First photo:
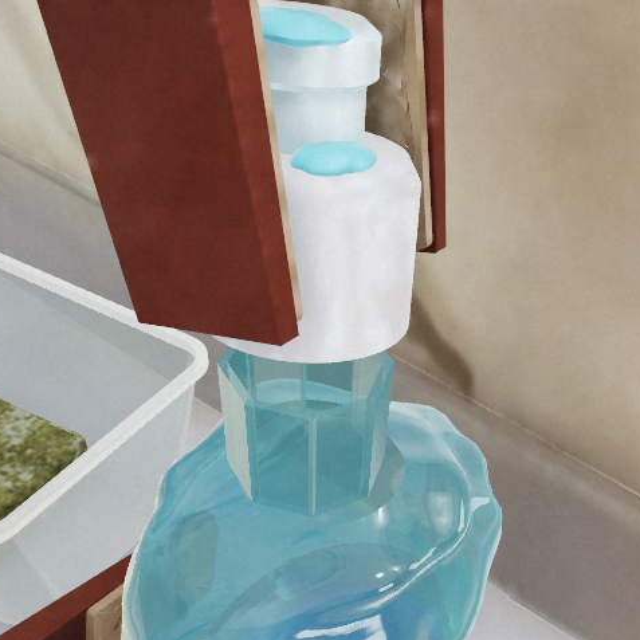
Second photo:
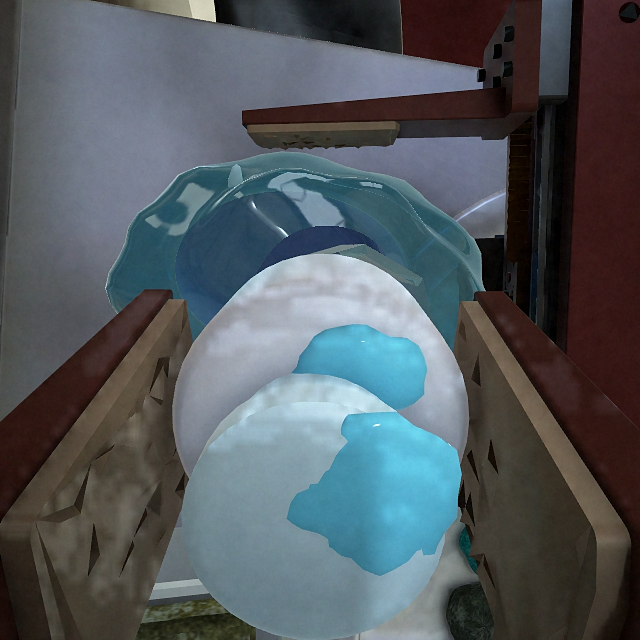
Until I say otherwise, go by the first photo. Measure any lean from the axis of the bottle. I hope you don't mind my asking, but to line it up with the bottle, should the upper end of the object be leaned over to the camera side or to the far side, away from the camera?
Camera side

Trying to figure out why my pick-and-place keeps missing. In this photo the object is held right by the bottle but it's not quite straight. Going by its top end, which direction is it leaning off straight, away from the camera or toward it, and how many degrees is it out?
Away from the camera, 10.0°

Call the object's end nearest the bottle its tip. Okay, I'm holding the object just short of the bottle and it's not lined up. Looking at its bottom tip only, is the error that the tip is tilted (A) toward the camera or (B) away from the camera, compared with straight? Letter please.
A

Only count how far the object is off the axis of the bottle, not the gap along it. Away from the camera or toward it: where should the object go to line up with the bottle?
Toward it

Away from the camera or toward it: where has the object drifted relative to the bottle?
Away from it

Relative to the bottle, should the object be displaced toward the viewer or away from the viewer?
Toward the viewer
